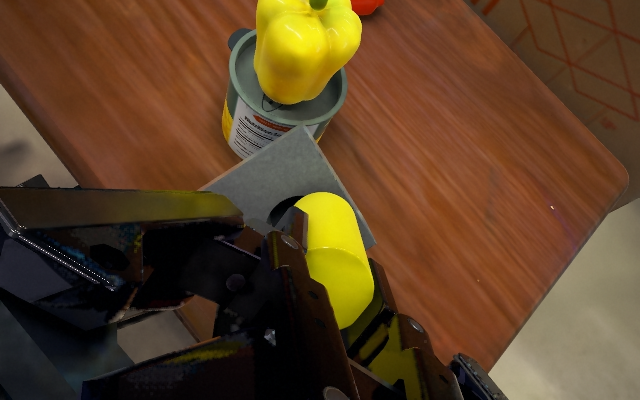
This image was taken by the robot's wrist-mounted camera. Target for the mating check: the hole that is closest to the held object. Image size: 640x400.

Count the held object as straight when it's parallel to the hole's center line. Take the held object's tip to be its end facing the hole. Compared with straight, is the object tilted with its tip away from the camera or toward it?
It's tilted with its tip toward the camera.
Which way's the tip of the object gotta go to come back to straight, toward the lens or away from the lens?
Away
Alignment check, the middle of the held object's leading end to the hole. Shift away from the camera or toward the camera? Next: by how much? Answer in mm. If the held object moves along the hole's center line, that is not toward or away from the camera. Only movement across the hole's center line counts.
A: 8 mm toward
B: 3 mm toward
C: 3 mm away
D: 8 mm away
C
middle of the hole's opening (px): x=301, y=231
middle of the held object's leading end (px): x=321, y=224
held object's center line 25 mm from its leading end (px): x=323, y=248
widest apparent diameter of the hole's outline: 73 px
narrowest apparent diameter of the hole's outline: 70 px
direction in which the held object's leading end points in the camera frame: [-0.02, -0.30, 0.95]
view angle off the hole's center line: 16 degrees
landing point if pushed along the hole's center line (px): x=321, y=222
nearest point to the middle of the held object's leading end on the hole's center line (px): x=301, y=233
